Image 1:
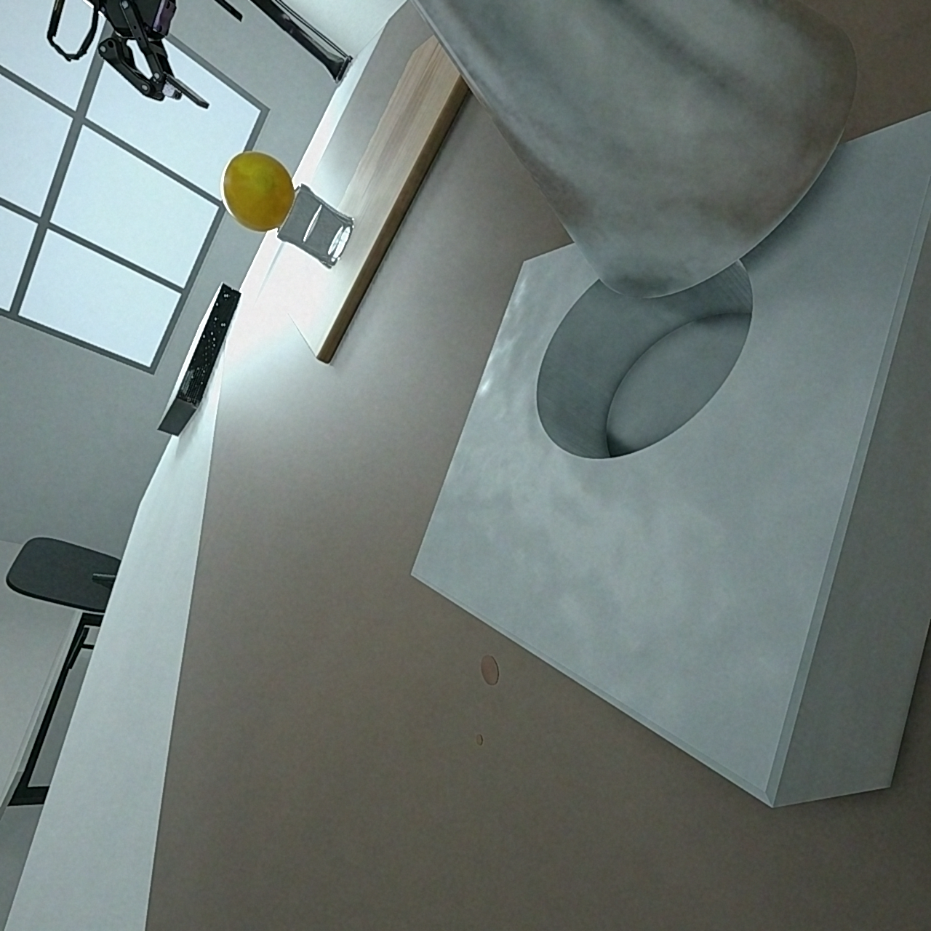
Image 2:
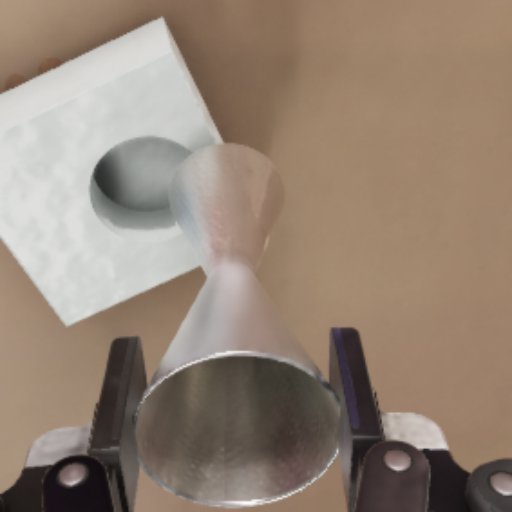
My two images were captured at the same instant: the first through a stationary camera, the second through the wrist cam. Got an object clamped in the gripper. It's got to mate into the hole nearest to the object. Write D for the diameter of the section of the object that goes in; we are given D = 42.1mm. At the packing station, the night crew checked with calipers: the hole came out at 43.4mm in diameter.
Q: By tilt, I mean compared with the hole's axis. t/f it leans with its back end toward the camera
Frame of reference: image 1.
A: true
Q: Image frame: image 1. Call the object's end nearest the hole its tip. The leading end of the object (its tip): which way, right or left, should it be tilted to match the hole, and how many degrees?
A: Left, 6°
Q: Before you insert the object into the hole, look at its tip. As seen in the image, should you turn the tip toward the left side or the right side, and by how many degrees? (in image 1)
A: The left side, 6 degrees
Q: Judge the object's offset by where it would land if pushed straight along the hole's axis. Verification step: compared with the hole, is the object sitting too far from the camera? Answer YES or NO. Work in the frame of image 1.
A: YES
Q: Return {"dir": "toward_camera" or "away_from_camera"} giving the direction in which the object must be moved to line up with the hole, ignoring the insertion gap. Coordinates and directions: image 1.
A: {"dir": "toward_camera"}
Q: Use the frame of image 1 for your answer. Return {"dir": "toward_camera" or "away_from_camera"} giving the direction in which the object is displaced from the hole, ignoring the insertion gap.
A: {"dir": "away_from_camera"}
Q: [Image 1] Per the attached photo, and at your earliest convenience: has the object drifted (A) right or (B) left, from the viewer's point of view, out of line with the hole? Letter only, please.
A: A
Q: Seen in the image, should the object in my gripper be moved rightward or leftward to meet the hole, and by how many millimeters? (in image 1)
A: Leftward, 26 mm
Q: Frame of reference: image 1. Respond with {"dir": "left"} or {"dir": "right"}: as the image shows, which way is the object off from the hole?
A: {"dir": "right"}
